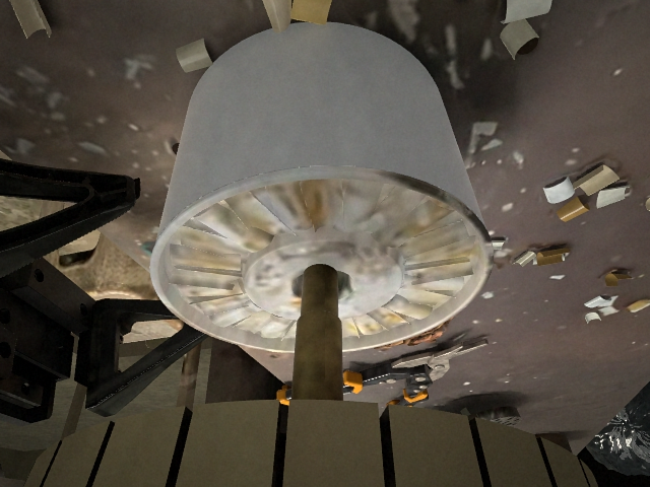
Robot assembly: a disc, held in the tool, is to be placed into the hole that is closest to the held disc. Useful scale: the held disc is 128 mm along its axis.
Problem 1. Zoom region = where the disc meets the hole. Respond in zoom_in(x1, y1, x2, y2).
zoom_in(150, 140, 430, 420)
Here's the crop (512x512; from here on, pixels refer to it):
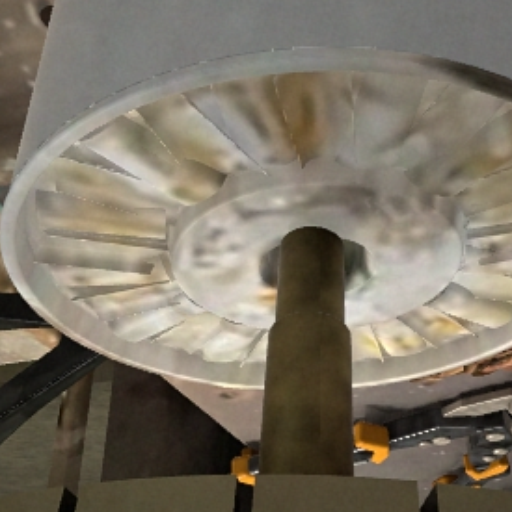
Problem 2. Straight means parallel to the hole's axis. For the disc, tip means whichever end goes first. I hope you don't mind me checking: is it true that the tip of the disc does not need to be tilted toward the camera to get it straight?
No
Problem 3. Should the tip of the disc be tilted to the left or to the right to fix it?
The tip should be tilted to the left.
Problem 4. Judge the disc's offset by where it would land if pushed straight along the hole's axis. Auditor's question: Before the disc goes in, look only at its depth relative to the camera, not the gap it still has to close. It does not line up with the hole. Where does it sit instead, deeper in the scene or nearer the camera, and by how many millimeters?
Nearer the camera, 14 mm
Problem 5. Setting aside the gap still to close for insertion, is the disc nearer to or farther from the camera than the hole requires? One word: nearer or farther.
nearer
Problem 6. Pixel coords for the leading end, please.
(312, 247)
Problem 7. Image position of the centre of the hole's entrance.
(317, 268)
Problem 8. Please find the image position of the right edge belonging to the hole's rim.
(374, 266)
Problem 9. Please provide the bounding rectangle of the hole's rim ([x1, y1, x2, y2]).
[260, 237, 374, 296]
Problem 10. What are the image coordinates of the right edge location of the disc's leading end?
(344, 246)
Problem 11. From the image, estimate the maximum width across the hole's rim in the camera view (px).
114 px
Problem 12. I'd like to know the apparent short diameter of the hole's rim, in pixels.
58 px
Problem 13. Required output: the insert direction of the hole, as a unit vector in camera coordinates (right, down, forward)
[-0.04, -0.80, 0.59]
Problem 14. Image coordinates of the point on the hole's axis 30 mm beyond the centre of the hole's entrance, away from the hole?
(324, 398)
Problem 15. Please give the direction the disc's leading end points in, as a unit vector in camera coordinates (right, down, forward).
[0.01, -0.70, 0.71]
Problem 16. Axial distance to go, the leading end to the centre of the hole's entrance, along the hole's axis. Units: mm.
3 mm
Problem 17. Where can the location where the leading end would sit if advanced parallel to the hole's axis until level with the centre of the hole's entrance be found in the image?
(311, 233)
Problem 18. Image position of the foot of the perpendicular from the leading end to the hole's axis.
(318, 281)
